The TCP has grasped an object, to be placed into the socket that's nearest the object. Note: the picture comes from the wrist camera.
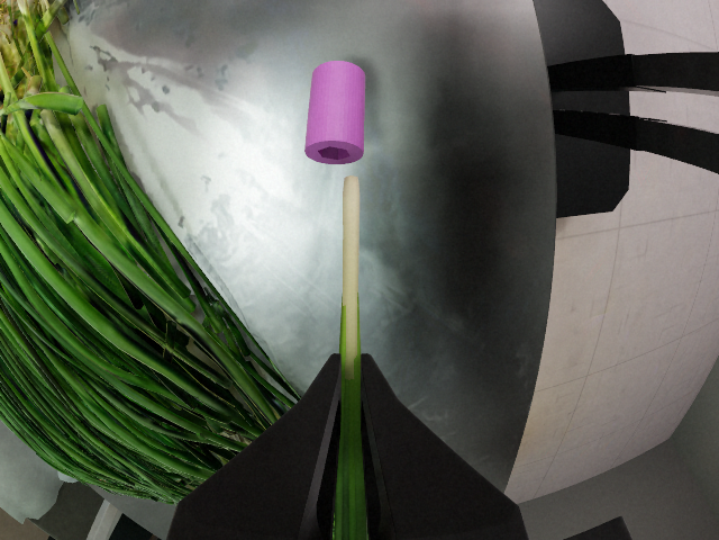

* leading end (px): (351, 176)
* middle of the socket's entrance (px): (334, 153)
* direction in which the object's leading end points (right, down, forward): [0.00, -0.98, 0.22]
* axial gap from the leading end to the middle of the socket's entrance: 5.2 mm
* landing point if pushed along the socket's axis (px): (351, 164)
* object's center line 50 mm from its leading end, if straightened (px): (347, 304)
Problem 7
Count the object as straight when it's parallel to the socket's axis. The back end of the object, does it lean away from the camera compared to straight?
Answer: No
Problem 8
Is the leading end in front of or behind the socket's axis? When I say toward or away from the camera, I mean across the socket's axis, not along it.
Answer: behind
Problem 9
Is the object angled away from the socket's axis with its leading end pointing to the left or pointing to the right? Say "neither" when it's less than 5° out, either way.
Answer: neither
